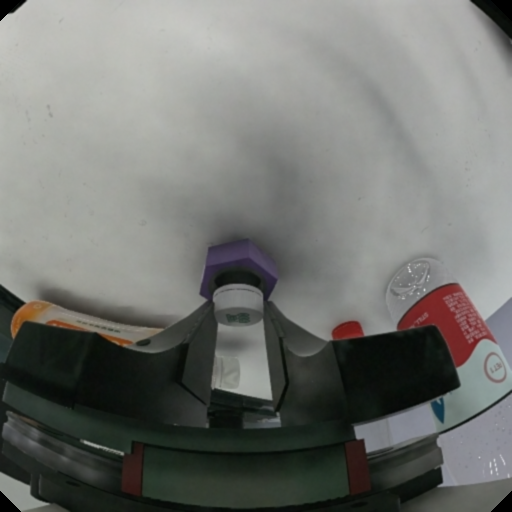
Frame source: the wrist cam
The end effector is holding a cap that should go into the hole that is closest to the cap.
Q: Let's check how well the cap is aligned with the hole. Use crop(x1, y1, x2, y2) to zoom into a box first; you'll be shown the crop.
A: crop(210, 240, 310, 340)
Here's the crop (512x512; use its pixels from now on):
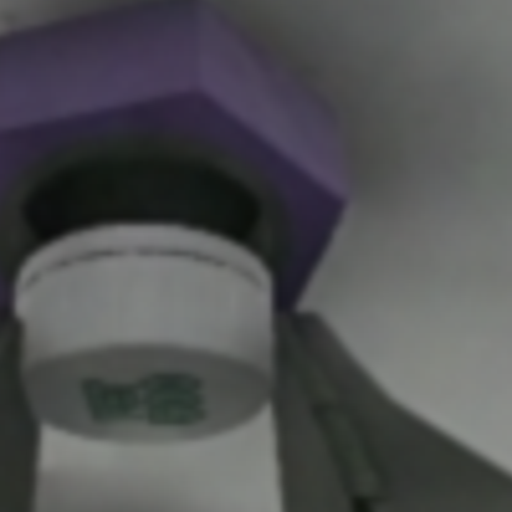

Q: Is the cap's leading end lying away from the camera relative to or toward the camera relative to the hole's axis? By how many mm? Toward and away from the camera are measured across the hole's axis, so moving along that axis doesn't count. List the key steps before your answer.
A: Leading end at x=144, y=289, hole at x=141, y=246
Gap along the axis ≈ 4.1 mm
Pushed straight in, it lands at x=144, y=264
Its miss has a component of 18.4 px away from the camera
Scale that way ≈ 5.62 px/mm
Offset = 18.4 / 5.62 = 3.3 mm
So: Away, 3.3 mm

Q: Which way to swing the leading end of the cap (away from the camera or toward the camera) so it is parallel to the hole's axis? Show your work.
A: Leading end at x=144, y=289
10 mm back along its center line: x=144, y=365
If it were straight, that would be at x=144, y=354
The difference has a component of 12.0 px away from the camera
At about 5.34 px/mm, that's 12.0 / 5.34 = 2.2 mm
Its tail end leans asin(2.2 / 10) = 13° that way, so its leading end points toward the camera
So: Away

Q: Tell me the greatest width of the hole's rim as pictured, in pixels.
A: 258 px

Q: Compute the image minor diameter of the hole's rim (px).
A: 178 px

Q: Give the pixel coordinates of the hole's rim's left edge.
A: x=12, y=244

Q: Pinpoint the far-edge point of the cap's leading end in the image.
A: x=144, y=344

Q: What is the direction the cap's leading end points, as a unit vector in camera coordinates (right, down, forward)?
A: [-0.03, -0.79, 0.62]
